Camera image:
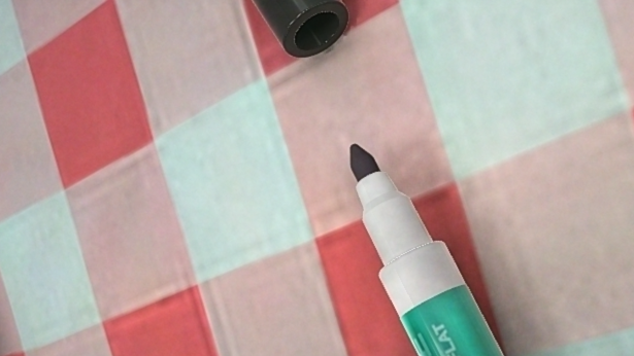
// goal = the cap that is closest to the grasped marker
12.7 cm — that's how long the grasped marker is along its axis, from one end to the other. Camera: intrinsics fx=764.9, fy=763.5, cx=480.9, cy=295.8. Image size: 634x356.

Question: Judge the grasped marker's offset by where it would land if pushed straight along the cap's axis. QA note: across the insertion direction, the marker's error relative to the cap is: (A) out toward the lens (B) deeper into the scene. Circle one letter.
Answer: A
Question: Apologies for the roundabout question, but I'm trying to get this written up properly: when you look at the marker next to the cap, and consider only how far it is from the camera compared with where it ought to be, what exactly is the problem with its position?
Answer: It's too close to the camera
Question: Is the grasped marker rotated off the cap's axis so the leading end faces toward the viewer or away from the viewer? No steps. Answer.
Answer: Toward
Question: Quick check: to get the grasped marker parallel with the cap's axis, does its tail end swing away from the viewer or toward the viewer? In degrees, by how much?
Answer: 4 degrees toward
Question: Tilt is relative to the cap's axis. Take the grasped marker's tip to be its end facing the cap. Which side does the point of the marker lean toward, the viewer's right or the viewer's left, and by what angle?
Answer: The viewer's right, 7°
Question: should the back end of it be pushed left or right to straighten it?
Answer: right
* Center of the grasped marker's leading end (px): [352, 144]
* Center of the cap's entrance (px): [317, 31]
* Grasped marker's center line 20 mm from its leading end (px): [396, 230]
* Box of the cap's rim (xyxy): [295, 12, 339, 49]
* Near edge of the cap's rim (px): [309, 18]
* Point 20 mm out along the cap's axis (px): [366, 101]
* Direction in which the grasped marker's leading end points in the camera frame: [-0.46, -0.88, 0.10]
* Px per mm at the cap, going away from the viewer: 2.7
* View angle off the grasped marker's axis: 70 degrees
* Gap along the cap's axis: 28.7 mm
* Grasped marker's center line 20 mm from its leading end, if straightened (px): [406, 222]
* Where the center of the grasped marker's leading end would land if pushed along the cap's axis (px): [279, 39]
